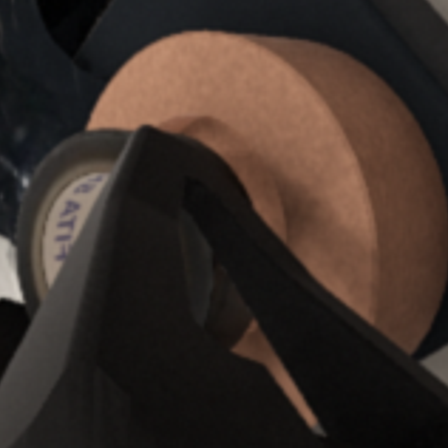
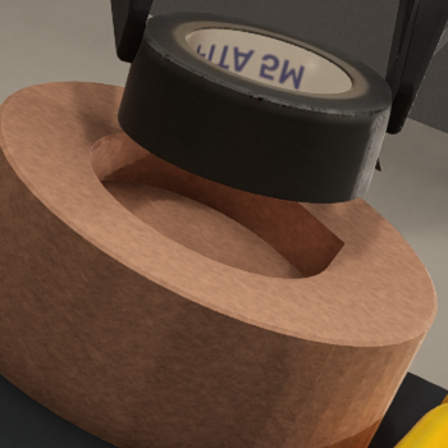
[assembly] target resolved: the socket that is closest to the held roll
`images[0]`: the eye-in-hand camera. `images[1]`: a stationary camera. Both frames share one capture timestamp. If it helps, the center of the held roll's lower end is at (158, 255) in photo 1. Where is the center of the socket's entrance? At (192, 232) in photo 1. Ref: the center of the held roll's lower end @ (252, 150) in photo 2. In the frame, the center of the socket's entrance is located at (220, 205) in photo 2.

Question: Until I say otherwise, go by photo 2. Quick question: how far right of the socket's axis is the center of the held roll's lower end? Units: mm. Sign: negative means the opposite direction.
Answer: +1

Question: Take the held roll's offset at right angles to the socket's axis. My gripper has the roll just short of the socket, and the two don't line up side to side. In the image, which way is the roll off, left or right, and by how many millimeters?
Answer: Right, 1 mm

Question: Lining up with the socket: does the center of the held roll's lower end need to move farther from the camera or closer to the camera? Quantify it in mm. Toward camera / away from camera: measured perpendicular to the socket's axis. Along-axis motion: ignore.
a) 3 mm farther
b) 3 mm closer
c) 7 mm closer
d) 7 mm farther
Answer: b

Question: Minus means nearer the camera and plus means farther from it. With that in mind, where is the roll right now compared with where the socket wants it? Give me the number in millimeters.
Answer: +3 mm

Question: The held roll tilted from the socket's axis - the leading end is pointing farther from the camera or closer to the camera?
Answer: closer

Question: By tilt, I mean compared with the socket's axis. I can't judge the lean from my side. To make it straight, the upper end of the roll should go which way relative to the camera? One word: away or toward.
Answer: toward

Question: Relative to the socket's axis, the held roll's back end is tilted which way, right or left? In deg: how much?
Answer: 9° left

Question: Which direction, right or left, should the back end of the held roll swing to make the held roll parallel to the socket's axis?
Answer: right

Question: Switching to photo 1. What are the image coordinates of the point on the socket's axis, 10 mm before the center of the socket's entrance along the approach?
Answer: (160, 239)

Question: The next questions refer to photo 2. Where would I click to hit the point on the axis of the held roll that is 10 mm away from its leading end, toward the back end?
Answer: (267, 100)

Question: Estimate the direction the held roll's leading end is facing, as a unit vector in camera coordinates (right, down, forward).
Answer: [-0.27, 0.91, 0.32]

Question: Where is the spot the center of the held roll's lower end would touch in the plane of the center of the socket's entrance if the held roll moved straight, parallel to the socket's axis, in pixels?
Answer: (227, 202)

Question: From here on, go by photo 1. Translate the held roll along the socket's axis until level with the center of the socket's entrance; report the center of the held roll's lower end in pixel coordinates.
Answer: (196, 245)

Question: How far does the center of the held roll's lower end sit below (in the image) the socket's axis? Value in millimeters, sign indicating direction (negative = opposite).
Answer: +3
